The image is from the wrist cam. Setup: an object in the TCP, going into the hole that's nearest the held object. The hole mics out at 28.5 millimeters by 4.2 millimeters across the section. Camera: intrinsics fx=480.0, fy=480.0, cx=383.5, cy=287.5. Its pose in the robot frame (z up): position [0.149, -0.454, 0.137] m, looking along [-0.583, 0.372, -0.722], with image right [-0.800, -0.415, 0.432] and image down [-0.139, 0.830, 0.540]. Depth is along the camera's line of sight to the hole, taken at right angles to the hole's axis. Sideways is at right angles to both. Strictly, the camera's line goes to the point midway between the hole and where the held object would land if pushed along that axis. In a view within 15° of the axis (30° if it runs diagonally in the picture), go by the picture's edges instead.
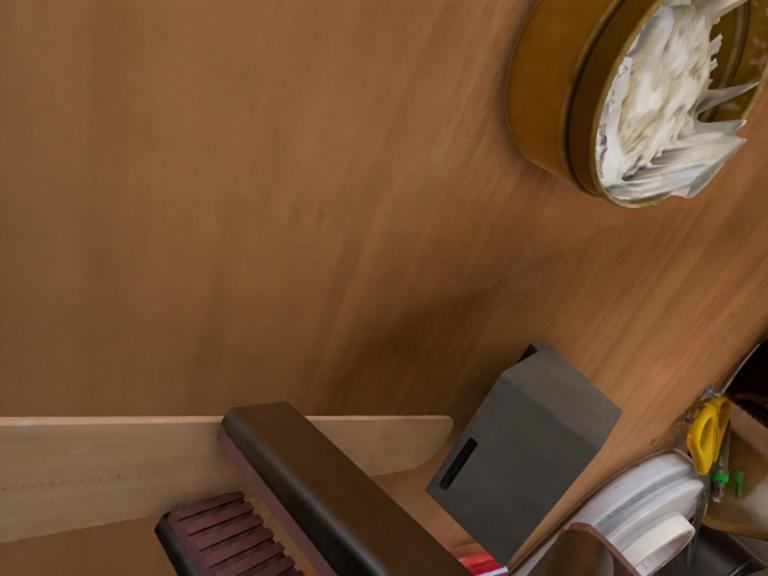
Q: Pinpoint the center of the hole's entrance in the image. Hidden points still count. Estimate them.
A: (457,464)

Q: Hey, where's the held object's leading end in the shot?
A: (443,441)

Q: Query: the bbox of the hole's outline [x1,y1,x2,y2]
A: [437, 436, 478, 492]

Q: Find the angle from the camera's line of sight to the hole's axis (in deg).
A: 36°

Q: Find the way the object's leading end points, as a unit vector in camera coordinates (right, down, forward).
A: [0.55, 0.22, 0.81]

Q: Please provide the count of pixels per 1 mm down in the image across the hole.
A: 2.6

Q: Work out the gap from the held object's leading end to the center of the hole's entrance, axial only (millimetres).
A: 2 mm

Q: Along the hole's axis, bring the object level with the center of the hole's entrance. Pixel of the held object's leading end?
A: (445,439)

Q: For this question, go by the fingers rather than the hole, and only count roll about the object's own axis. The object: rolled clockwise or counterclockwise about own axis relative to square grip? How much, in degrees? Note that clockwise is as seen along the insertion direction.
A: 0°

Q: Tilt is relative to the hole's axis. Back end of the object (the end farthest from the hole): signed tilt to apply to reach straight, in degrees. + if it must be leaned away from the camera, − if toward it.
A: 12°

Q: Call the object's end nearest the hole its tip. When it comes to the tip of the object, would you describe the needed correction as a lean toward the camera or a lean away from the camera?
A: Toward

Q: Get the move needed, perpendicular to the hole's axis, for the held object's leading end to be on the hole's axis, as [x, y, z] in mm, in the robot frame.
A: [-3.7, 5.0, 8.9]

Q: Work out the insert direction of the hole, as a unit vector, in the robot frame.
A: [-0.92, 0.00, -0.38]

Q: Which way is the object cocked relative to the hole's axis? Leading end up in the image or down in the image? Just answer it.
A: Down

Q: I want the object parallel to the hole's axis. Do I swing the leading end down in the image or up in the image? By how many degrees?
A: Up, 12°

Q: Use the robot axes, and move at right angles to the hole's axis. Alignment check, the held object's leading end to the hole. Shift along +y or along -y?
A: +y

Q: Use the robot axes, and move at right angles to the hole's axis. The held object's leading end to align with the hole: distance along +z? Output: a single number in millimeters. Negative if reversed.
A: 9

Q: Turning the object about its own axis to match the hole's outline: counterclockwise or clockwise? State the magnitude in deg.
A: Clockwise, 1°

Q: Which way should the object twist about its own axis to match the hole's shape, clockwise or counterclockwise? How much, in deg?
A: Clockwise, 1°

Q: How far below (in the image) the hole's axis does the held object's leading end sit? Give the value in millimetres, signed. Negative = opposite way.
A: -11

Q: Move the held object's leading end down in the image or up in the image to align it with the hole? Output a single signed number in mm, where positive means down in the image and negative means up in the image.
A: 11
